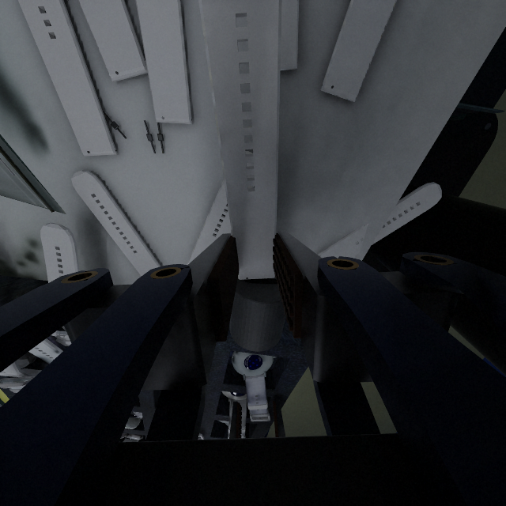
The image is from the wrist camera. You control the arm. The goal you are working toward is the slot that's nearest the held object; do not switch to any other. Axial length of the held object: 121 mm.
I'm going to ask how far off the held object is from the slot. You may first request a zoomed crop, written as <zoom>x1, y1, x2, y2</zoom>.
<zoom>150, 120, 370, 340</zoom>
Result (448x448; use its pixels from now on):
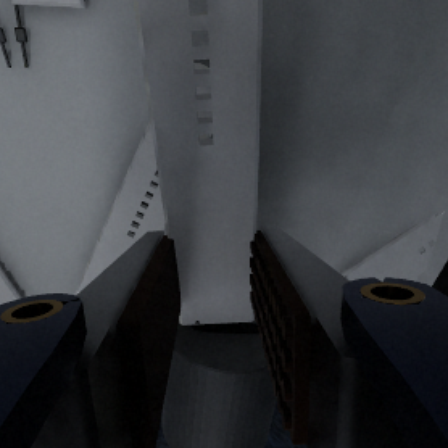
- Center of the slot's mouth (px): (228, 327)
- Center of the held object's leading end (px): (216, 321)
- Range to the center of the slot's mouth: 11.8 cm
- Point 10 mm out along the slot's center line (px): (231, 300)
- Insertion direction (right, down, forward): [-0.09, 0.87, 0.49]
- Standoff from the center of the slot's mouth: 2.8 mm
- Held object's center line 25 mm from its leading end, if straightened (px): (225, 244)
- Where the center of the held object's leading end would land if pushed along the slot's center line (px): (215, 328)
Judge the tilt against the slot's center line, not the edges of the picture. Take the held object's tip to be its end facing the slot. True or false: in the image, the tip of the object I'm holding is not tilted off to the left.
True
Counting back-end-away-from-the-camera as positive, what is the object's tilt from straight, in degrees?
-12 degrees
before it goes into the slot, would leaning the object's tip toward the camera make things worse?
no
